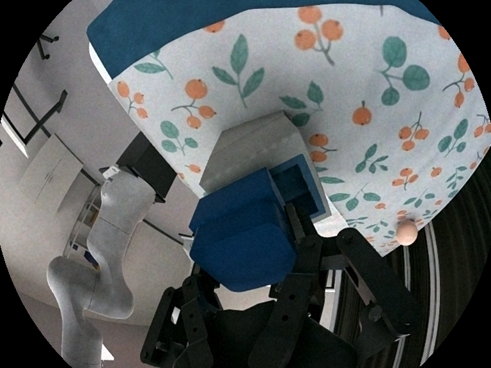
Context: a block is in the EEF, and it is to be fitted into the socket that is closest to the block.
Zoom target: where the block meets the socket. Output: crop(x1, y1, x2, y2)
crop(130, 88, 410, 368)
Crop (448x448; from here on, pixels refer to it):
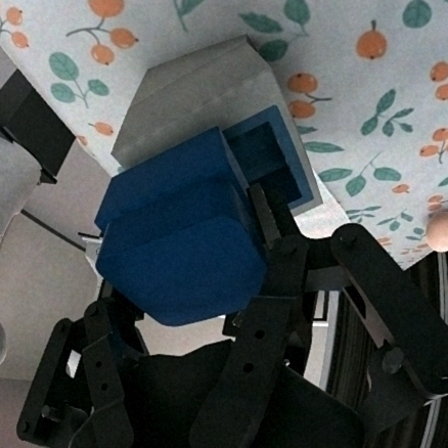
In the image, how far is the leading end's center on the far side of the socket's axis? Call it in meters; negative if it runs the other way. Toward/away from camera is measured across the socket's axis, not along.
-0.0070
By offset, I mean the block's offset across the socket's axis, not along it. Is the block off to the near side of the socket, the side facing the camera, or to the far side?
near
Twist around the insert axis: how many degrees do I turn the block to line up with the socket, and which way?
3°, counterclockwise
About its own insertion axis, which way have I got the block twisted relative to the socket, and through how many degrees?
Clockwise, through 3 degrees.
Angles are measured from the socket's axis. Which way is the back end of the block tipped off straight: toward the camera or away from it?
The back end is tipped toward the camera.
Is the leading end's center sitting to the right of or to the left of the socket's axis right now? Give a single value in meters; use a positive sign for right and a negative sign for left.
-0.0284
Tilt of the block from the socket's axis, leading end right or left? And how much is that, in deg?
1° left
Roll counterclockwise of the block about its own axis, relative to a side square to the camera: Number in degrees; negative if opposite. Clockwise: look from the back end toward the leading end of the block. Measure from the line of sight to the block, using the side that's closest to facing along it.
27
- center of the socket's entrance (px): [239, 186]
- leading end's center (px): [190, 196]
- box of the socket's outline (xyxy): [163, 120, 302, 234]
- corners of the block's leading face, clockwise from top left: [110, 176], [217, 123], [262, 213], [169, 249]
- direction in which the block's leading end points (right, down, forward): [0.00, -0.46, 0.89]
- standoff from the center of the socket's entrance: 0.0108 m
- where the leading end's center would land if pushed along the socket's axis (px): [189, 184]
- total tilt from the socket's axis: 7°
